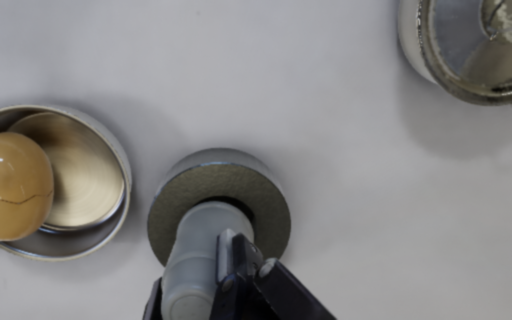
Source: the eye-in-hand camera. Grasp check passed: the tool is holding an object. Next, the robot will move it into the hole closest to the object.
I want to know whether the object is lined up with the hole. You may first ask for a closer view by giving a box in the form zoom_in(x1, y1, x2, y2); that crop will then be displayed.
zoom_in(90, 110, 300, 320)
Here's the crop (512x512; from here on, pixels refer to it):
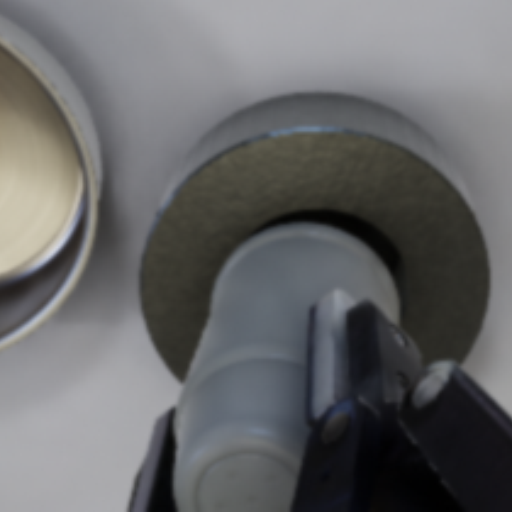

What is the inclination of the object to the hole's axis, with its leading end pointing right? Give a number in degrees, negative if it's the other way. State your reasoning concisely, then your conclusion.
Leading end at [307, 306]
50 mm back along its center line: [273, 426]
If it were straight, that would be at [301, 438]
The difference has a component of 28.8 px left
At about 5.14 px/mm, that's 28.8 / 5.14 = 5.6 mm
Its back end leans asin(5.6 / 50) = 6° that way, so its leading end points right
=> +6

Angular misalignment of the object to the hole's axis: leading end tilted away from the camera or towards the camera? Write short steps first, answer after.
If it were straight, the object would be seen about 30° from end-on
It's seen about 28° from end-on
Its back end leans 30 - 28 = 2° towards the camera, so its leading end points away from the camera
=> Away

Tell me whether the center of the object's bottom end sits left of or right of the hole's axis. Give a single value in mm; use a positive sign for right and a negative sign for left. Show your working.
Leading end at [307, 306], hole at [317, 292]
Gap along the axis ≈ 6.9 mm
Pushed straight in, it lands at [307, 292]
Its miss has a component of 10.0 px left
Scale that way ≈ 3.94 px/mm
Offset = 10.0 / 3.94 = 2.5 mm
=> -2.5

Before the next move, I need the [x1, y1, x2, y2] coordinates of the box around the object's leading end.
[214, 220, 399, 388]

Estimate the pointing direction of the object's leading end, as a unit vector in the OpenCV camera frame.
[0.03, -0.27, 0.96]

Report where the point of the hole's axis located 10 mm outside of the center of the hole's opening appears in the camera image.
[317, 313]

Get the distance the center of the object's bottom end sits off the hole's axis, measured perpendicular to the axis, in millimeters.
2.6 mm
